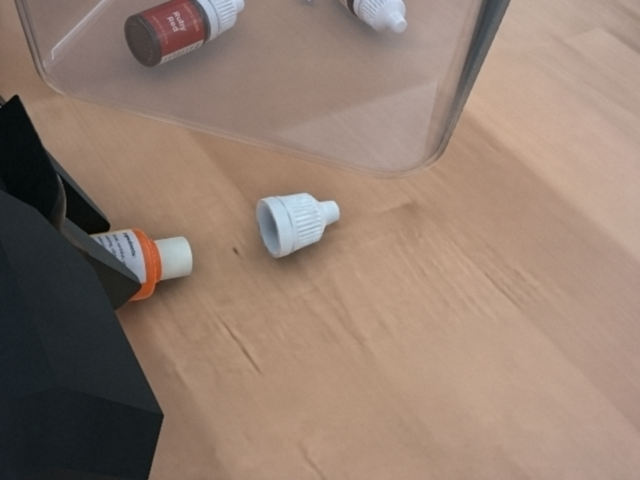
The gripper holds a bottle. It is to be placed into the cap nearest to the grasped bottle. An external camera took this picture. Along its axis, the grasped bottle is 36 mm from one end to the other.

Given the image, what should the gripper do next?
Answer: Tilt the bottle's tail end 6° toward the bottom of the picture and 9° away from the viewer, pivoting on its leading end. Shift the bottle 3 mm toward the viewer. Then slide it straight in.
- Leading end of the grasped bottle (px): [184, 255]
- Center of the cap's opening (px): [268, 228]
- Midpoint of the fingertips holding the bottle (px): [109, 269]
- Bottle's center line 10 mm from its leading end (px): [149, 261]
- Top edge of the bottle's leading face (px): [181, 236]
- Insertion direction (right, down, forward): [0.89, -0.26, 0.37]
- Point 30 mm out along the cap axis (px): [165, 257]
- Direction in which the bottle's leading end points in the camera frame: [0.85, -0.15, 0.51]
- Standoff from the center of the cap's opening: 24 mm
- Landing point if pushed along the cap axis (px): [265, 233]
